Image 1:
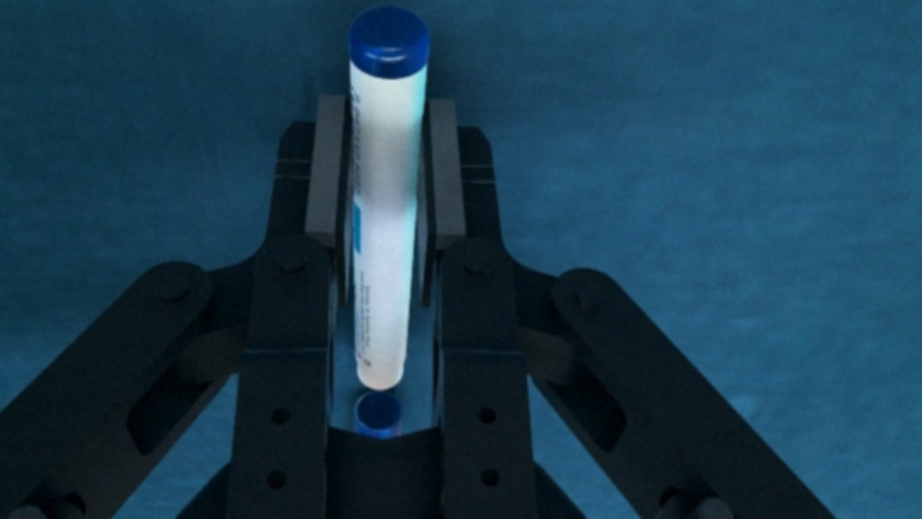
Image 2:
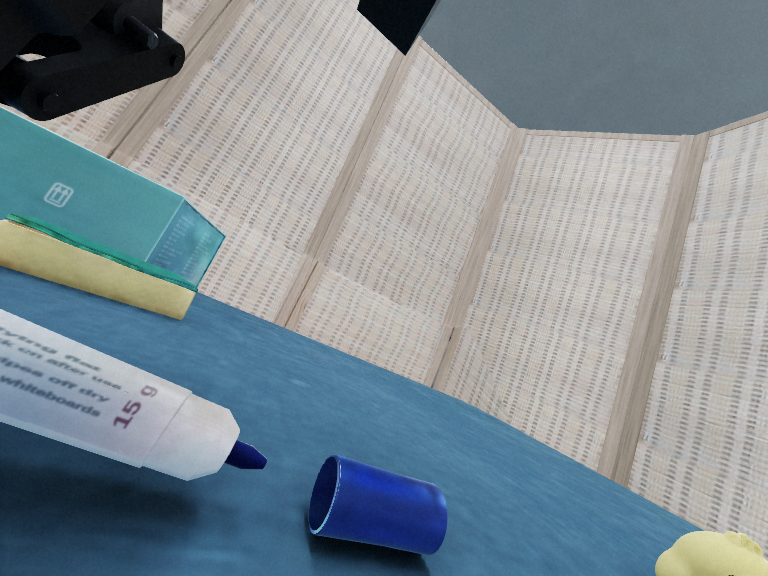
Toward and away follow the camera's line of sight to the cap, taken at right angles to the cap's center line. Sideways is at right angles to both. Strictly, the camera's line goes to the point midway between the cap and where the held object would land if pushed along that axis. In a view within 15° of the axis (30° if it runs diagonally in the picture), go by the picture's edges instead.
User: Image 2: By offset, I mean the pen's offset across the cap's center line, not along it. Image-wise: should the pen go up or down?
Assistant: Down

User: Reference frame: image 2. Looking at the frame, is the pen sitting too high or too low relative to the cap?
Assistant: Too high

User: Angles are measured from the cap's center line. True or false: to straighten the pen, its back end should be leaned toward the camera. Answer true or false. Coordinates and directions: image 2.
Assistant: false

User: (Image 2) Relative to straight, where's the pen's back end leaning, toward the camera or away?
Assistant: It's leaning toward the camera.

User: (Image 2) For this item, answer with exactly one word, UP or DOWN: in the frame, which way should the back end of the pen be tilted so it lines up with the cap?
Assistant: DOWN
